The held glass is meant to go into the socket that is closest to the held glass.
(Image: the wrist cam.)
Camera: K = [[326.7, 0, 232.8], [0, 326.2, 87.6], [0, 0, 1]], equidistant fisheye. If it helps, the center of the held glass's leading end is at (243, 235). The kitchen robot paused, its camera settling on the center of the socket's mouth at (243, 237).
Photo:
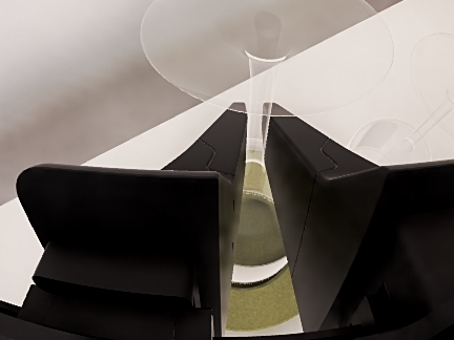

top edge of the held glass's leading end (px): (243, 192)
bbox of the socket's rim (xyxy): [189, 187, 297, 290]
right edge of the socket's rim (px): (297, 236)
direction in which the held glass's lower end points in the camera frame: [-0.01, 0.72, 0.70]
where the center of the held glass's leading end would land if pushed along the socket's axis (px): (243, 238)
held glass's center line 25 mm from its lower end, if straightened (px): (244, 229)

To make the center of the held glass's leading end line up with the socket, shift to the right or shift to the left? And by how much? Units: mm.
0.0 mm

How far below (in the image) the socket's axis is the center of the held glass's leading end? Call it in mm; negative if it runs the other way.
0.5

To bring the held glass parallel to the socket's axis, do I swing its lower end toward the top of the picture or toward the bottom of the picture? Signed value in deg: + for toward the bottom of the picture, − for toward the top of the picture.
-13

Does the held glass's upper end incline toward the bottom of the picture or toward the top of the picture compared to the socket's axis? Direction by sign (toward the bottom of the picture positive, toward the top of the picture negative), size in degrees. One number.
-13

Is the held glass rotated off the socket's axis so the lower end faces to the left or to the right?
left
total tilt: 13°
